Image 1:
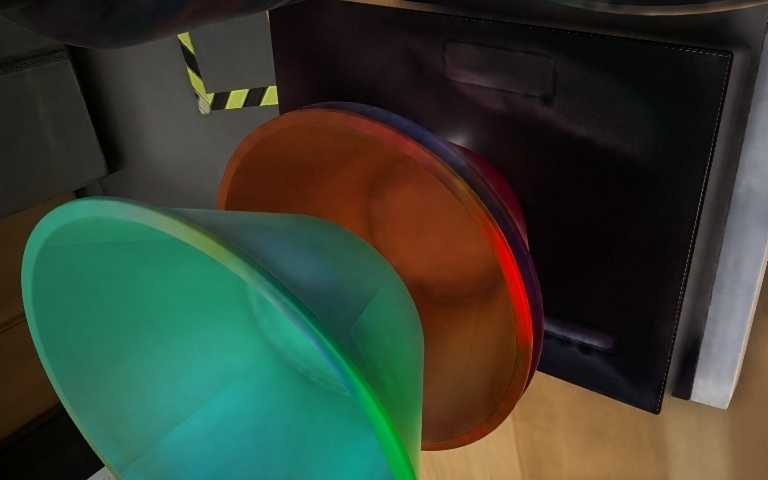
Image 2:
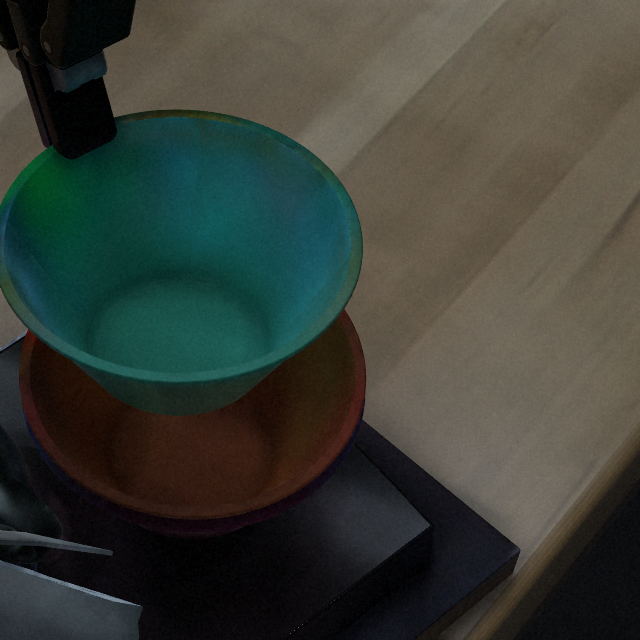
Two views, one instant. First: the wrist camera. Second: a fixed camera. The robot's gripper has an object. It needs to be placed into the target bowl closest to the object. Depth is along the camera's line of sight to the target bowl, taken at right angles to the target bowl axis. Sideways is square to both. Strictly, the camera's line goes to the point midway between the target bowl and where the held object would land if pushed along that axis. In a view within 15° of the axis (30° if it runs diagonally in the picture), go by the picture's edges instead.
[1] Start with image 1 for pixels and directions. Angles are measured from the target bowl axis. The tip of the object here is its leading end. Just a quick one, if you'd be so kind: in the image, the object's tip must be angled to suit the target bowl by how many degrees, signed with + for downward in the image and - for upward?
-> +3°
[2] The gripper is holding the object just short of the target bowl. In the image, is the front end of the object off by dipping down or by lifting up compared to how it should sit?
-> up
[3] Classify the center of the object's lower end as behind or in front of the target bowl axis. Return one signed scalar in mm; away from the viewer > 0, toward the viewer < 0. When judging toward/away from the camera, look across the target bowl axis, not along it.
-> -5.4
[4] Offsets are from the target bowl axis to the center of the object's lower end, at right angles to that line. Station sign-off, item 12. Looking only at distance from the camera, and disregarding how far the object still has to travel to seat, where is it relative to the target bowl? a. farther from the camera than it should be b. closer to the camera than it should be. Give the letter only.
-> b
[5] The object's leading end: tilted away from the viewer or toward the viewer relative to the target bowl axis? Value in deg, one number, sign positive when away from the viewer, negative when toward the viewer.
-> 1
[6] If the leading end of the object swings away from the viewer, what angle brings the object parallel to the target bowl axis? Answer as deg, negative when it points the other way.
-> -1
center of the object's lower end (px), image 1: (331, 308)
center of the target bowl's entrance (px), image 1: (352, 294)
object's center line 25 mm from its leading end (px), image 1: (280, 357)
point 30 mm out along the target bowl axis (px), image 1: (290, 344)
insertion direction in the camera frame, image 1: [0.55, -0.42, 0.72]
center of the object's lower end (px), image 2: (178, 346)
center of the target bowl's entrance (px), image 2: (193, 370)
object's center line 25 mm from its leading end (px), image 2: (178, 298)
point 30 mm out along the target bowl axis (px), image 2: (194, 318)
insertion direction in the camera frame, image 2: [-0.06, 0.60, 0.80]
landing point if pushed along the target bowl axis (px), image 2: (177, 371)
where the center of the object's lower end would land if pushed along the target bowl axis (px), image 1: (359, 285)
